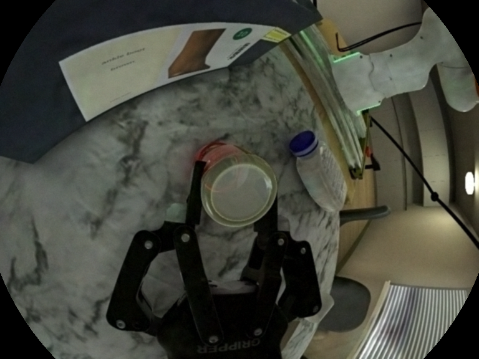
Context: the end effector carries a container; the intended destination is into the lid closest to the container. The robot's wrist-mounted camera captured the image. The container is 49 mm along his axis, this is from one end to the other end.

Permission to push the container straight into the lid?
No. Swing the container's tail end 18° up in the image and 24° away from the camera, pivoting on its leading end. Shift the container 3.5 mm up in the image and 5.8 mm away from the camera. Then push it straight in.
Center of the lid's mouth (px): (221, 166)
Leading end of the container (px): (224, 169)
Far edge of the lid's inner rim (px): (239, 162)
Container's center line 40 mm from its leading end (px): (238, 189)
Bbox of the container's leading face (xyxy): [199, 144, 248, 193]
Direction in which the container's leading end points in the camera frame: [-0.27, -0.33, 0.90]
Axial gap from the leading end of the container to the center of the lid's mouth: 14.0 mm
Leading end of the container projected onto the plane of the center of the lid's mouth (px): (216, 171)
